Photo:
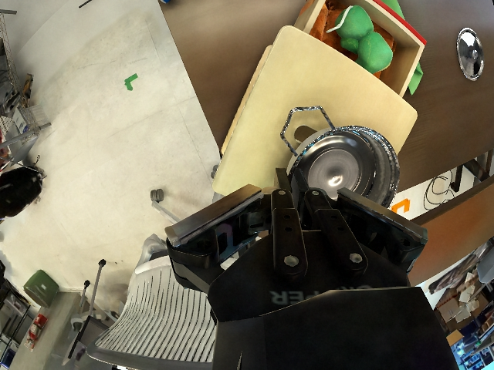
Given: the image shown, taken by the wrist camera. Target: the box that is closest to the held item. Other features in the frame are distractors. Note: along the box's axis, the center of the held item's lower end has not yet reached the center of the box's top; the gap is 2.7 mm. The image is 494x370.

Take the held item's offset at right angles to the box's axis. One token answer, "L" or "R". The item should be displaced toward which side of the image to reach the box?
L
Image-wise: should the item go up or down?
Up
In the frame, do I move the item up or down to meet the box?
up
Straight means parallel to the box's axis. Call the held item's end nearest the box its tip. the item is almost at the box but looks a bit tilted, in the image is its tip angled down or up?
its tip is angled down.
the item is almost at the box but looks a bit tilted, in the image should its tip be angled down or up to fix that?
its tip should be angled up.
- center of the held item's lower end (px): (333, 175)
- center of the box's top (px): (325, 147)
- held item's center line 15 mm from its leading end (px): (340, 182)
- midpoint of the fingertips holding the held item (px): (286, 179)
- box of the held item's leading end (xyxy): [286, 127, 375, 217]
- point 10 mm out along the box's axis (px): (329, 151)
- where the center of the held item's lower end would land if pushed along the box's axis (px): (332, 174)
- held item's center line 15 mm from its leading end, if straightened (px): (340, 183)
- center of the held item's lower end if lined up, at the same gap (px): (326, 148)
